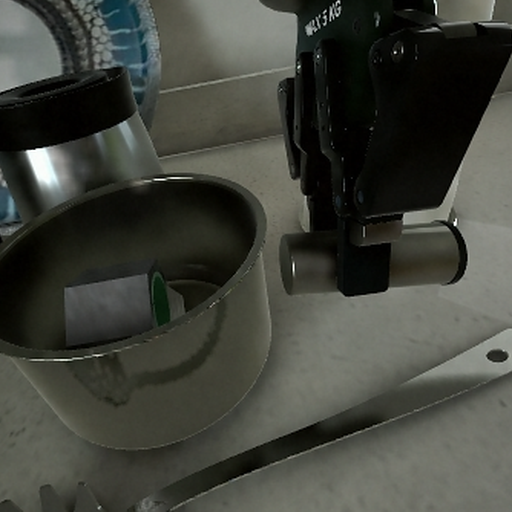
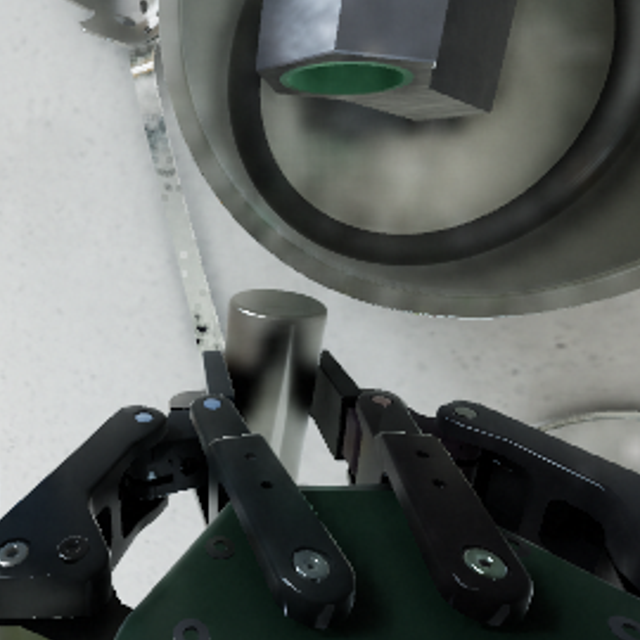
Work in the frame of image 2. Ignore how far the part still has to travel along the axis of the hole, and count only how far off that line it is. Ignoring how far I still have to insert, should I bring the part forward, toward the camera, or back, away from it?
I should bring it back.
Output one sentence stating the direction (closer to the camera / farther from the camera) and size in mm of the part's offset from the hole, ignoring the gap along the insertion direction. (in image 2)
The part is 24.0 mm closer to the camera.
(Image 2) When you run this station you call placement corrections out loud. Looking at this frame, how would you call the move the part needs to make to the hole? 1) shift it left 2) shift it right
2
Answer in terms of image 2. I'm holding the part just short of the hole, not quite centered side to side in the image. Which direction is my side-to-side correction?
Rightward.
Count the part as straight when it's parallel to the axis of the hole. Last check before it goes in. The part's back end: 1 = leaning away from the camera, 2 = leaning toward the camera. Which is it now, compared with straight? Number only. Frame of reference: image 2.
1
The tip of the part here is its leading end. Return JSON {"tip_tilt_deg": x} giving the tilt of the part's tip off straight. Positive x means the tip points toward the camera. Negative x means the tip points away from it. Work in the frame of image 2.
{"tip_tilt_deg": 6.7}
